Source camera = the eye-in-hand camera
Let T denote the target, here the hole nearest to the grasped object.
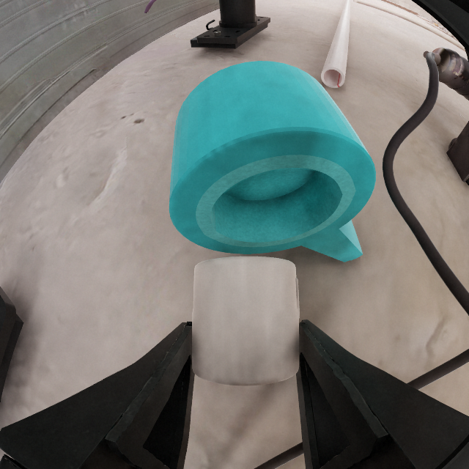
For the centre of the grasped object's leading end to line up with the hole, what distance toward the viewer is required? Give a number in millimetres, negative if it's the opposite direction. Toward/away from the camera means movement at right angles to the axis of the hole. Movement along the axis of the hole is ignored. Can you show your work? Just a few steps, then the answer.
Leading end at (245, 267), hole at (277, 213)
Gap along the axis ≈ 9.4 mm
Pushed straight in, it lands at (242, 246)
Its miss has a component of 26.4 px away from the viewer
Scale that way ≈ 1.16 px/mm
Offset = 26.4 / 1.16 = 22.8 mm
So: 22.8
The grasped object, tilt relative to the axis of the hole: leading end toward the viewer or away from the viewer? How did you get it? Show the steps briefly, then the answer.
If it were straight, the grasped object would be seen about 72° from end-on
It's seen about 79° from end-on
Its back end leans 79 - 72 = 7° away from the viewer, so its leading end points toward the viewer
So: Toward
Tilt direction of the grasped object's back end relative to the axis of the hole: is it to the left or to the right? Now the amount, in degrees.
Left, 7 degrees
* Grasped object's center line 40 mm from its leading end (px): (245, 364)
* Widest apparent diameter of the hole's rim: 133 px
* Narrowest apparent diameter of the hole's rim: 70 px
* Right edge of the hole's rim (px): (340, 202)
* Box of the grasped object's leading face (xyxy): [194, 255, 295, 275]
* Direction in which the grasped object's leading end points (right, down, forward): [0.00, -0.95, 0.32]
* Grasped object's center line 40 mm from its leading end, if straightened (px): (257, 365)
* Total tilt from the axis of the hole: 10 degrees
